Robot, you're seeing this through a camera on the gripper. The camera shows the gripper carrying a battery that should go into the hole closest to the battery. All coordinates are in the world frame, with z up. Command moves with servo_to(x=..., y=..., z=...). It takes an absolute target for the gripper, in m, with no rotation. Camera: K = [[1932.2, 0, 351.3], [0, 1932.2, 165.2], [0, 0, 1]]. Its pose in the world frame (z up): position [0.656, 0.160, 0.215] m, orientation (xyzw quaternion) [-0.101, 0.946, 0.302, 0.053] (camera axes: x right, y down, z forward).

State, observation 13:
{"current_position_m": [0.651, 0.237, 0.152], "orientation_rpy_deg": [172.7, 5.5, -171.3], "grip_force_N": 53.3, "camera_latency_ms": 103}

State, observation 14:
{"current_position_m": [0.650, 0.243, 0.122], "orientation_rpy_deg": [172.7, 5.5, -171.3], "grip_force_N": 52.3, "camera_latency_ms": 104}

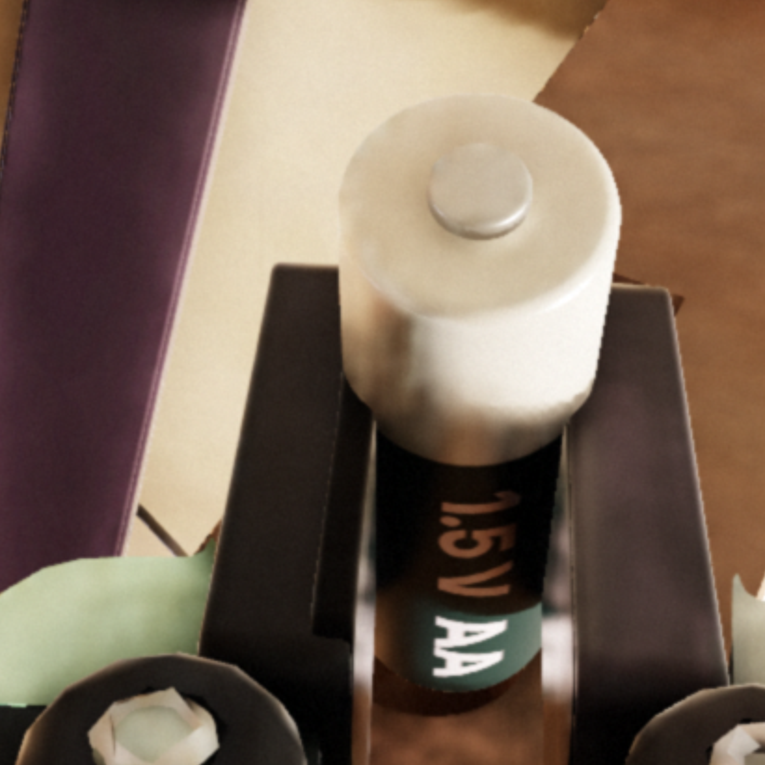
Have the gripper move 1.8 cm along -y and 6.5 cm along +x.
servo_to(x=0.715, y=0.225, z=0.122)
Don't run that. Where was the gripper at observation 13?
[0.651, 0.237, 0.152]
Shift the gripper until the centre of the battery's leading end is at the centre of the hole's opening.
servo_to(x=0.652, y=0.246, z=0.122)
